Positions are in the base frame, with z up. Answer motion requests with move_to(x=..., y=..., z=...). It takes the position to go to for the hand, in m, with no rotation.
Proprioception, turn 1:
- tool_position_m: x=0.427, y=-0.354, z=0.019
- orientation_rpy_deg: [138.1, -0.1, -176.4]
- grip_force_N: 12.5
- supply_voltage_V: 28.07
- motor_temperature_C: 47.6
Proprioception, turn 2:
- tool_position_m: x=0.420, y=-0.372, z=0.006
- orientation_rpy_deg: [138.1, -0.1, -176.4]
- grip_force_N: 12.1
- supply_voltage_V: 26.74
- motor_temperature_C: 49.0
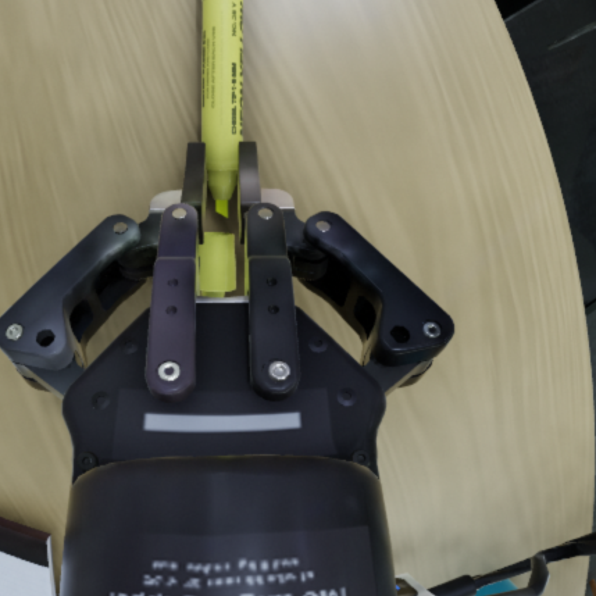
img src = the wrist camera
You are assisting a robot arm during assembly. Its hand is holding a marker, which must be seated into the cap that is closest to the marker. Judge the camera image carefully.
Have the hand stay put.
move_to(x=0.420, y=-0.372, z=0.006)

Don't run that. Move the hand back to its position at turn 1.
move_to(x=0.427, y=-0.354, z=0.019)
